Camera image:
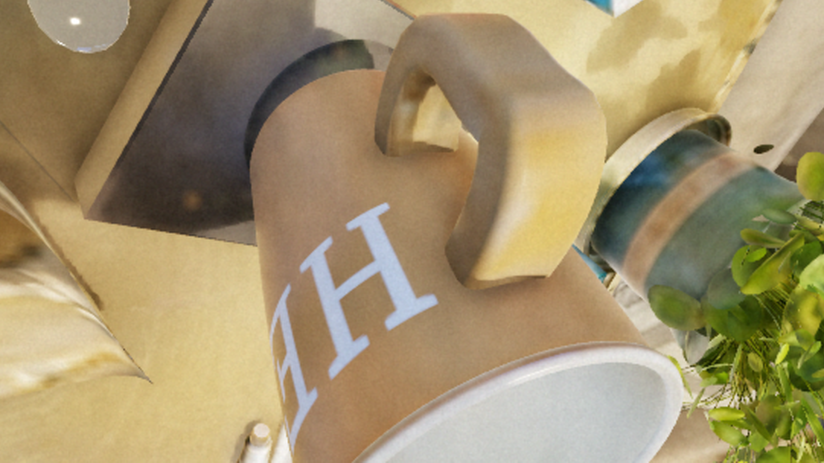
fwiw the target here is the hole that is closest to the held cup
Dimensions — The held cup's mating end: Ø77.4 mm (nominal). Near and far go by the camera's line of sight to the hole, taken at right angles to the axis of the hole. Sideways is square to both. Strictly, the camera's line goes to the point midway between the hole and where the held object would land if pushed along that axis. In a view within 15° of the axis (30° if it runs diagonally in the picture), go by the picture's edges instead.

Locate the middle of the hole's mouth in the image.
[336, 127]
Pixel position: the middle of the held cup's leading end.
[348, 153]
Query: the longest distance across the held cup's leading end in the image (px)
195 px
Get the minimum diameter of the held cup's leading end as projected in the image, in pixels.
149 px
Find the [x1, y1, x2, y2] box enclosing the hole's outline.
[244, 39, 417, 203]
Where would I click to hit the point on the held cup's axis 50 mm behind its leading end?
[391, 244]
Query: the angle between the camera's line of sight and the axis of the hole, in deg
44°
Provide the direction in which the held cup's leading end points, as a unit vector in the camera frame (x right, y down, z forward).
[-0.32, -0.55, 0.77]
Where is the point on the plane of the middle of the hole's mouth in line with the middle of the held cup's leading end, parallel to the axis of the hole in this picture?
[327, 129]
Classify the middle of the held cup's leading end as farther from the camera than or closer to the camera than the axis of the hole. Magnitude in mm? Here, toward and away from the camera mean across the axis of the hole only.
Closer, 2.4 mm
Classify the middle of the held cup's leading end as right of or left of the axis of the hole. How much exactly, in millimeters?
Left, 3.2 mm
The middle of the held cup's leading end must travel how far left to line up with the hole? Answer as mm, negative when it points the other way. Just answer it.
-3.2
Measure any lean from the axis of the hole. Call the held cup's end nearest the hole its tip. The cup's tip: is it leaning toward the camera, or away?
away
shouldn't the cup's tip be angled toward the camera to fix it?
yes
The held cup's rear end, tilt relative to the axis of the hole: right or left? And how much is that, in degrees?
Left, 9°
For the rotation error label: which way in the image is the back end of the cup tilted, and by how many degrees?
Left, 9°
